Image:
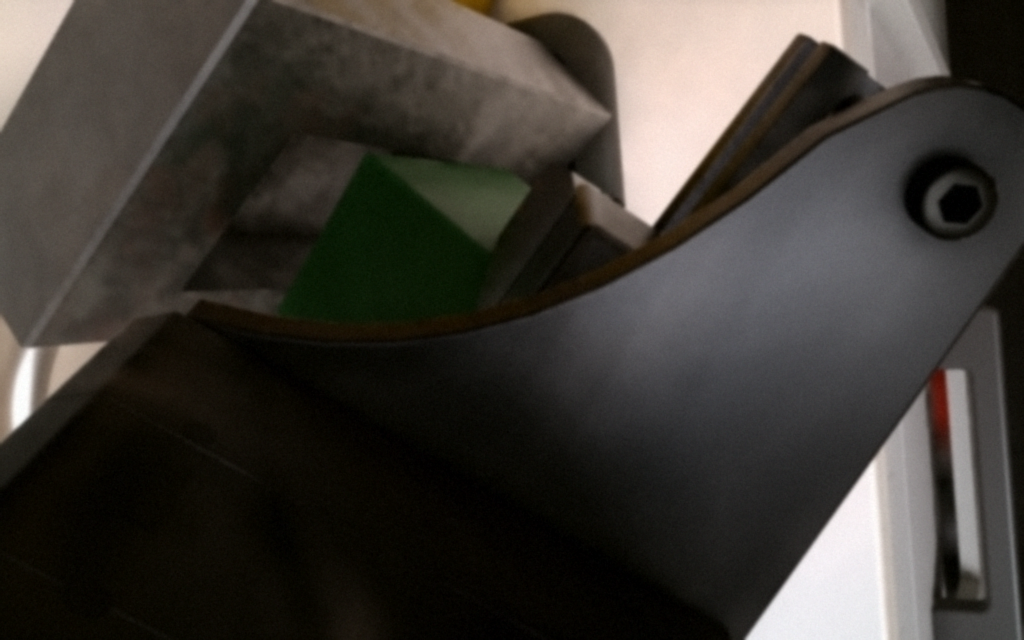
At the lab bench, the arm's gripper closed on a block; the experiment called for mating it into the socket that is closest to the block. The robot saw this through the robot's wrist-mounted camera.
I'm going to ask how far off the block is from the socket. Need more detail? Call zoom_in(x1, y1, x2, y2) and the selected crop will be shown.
zoom_in(140, 0, 670, 530)
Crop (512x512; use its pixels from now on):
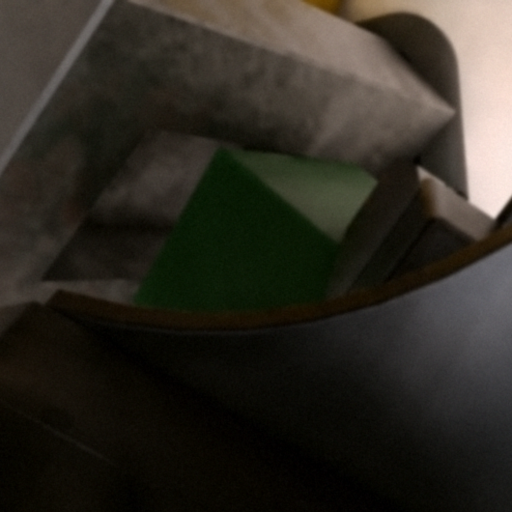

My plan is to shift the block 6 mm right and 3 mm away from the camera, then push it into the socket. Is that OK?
No. That move goes the wrong way. Swing the block's back end 9° left, pivoting on its leading end. Move the block 6 mm left and 3 mm away from the camera. Then guide it straight in.
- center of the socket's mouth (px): (191, 214)
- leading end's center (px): (252, 225)
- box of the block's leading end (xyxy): [129, 145, 353, 302]
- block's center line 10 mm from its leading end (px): (298, 265)
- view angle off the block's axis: 64°
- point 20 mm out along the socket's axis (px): (265, 308)
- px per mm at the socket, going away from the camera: 3.1
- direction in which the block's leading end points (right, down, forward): [-0.73, -0.62, 0.30]
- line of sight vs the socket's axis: 62°
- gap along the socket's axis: 9 mm
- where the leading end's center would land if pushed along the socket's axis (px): (217, 182)
